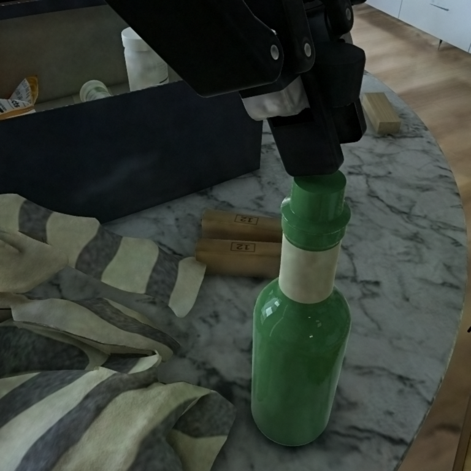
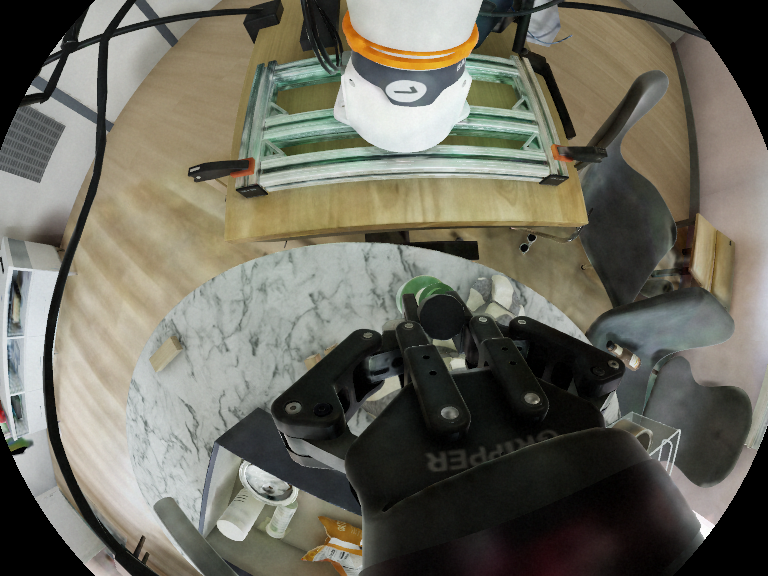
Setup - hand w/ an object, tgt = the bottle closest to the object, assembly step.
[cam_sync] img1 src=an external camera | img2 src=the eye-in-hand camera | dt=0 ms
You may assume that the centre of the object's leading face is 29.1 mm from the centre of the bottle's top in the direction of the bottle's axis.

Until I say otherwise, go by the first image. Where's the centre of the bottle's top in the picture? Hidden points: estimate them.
(319, 178)
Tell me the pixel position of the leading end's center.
(327, 93)
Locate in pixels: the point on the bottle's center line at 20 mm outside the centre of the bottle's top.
(325, 131)
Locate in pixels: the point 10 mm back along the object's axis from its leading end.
(330, 66)
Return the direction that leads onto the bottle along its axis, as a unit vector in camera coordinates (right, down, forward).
[0.01, 0.75, 0.67]
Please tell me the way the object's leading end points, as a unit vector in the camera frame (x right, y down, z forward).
[0.02, 0.74, 0.67]
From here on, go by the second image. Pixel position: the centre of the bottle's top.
(443, 303)
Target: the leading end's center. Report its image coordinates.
(437, 315)
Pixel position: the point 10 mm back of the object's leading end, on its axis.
(440, 317)
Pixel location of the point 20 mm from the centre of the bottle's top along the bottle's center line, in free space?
(450, 305)
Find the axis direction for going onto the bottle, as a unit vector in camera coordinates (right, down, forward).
[0.01, 0.03, 1.00]
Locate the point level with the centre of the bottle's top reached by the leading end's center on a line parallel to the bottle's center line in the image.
(428, 312)
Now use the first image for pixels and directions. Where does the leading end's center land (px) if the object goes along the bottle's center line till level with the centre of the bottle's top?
(318, 162)
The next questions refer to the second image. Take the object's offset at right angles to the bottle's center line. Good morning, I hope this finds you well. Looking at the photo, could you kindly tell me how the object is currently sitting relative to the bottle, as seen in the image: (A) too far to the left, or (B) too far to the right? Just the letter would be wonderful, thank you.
A
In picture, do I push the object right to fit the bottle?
Yes
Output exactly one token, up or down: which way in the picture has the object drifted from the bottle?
down
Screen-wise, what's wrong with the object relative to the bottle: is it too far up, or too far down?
It's too far down on the screen.
